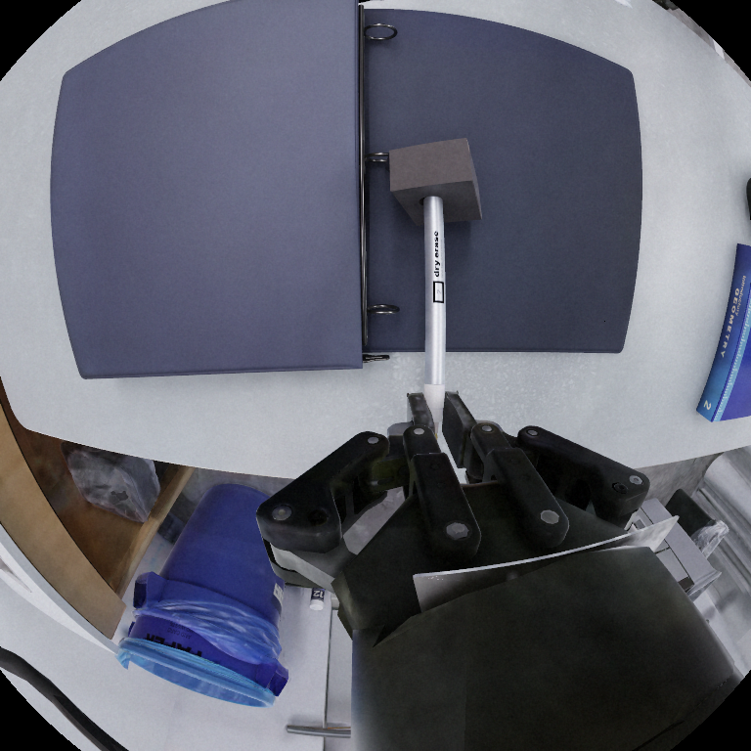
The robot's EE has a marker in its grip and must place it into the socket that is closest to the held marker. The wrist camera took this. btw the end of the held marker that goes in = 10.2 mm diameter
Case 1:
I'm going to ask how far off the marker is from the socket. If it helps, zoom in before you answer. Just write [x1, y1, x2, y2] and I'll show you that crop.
[390, 160, 490, 260]
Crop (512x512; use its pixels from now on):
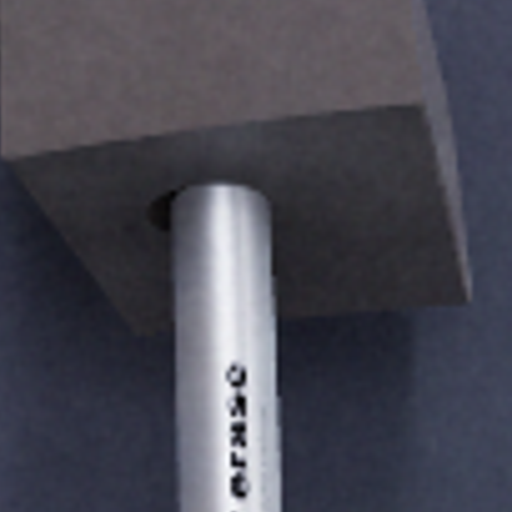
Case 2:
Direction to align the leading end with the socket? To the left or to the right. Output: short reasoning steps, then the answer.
Leading end at (219, 200), socket at (203, 213)
Gap along the axis ≈ 0.8 mm
Pushed straight in, it lands at (219, 194)
Its miss has a component of 17.1 px to the right
Scale that way ≈ 9.31 px/mm
Offset = 17.1 / 9.31 = 1.8 mm
Answer: Left
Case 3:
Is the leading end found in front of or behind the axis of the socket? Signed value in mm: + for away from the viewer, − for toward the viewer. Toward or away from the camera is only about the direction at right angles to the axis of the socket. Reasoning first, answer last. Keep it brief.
Leading end at (219, 200), socket at (203, 213)
Gap along the axis ≈ 0.8 mm
Pushed straight in, it lands at (219, 194)
Its miss has a component of 18.4 px toward the viewer
Scale that way ≈ 4.29 px/mm
Offset = 18.4 / 4.29 = 4.3 mm
Answer: -4.3
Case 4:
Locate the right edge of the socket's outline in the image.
(260, 211)
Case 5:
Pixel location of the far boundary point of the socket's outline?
(205, 238)
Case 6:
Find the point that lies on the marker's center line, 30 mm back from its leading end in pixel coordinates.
(228, 458)
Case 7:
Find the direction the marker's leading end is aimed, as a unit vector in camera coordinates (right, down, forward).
[0.01, -1.00, -0.06]
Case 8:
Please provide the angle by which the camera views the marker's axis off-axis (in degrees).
63 degrees
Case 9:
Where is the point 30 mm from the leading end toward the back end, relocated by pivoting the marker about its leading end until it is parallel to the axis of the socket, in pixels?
(233, 455)
